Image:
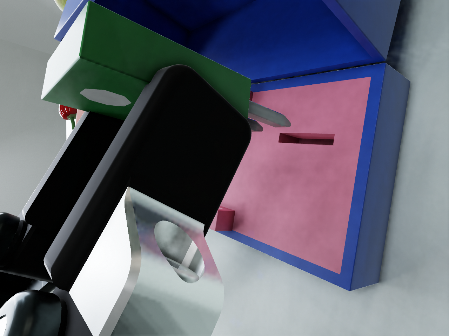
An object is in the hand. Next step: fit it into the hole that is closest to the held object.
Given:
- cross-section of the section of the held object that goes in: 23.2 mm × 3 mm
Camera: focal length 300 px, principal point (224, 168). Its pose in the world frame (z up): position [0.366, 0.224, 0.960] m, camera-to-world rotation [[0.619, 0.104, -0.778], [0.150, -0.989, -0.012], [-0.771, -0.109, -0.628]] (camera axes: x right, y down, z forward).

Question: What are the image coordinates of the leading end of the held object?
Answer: (261, 129)
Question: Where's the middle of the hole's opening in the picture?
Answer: (304, 138)
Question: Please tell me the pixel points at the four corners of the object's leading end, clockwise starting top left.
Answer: (237, 131), (292, 121), (291, 128), (236, 136)
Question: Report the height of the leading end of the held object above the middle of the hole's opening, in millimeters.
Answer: 30
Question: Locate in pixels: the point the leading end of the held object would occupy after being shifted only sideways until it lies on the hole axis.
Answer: (246, 122)
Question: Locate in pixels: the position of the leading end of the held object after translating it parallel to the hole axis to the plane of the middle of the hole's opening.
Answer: (319, 145)
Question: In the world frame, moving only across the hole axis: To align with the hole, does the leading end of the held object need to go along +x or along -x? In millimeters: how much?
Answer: 7 mm -x
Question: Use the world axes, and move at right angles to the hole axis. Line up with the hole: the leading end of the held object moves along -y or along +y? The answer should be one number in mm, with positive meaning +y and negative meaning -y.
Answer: 2
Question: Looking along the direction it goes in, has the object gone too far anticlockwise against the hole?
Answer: Yes
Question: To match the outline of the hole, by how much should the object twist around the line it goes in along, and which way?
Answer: Clockwise, 8°.
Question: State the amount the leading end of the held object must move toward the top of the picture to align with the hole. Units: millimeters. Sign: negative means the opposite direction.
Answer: 1
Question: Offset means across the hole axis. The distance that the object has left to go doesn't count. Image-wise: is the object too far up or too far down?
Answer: Too far down
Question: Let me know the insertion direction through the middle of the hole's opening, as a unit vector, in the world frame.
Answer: [0.00, 0.00, -1.00]
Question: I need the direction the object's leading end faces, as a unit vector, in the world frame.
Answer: [-0.01, -0.05, -1.00]
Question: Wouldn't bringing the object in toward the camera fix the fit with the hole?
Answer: No
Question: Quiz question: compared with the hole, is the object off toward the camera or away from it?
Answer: Toward it
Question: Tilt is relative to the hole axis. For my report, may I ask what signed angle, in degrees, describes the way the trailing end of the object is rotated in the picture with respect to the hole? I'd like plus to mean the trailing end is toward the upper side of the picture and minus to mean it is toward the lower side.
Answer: +3°
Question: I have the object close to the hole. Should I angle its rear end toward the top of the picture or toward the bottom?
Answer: Bottom
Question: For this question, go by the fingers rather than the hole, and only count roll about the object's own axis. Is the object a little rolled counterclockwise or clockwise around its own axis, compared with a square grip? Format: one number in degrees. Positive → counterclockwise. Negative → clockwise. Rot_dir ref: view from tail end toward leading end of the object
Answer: 9
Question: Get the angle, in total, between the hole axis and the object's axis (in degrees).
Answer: 3
